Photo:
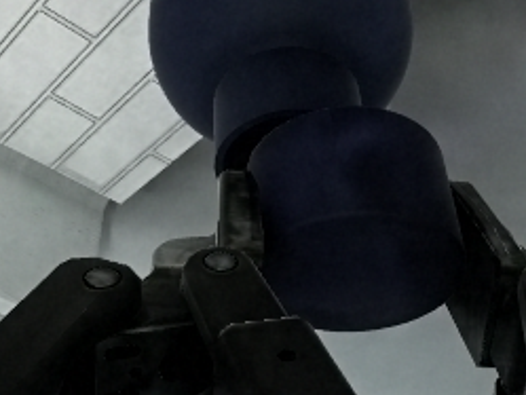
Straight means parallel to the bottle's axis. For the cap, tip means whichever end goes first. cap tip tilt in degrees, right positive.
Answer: 2
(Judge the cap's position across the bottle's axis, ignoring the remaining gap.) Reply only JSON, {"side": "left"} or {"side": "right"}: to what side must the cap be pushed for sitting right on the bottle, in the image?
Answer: {"side": "left"}
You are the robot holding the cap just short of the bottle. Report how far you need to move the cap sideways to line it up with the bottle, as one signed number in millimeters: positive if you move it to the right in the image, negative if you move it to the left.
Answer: -11 mm
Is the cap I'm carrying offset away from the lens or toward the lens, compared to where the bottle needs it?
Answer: It's offset toward the lens.
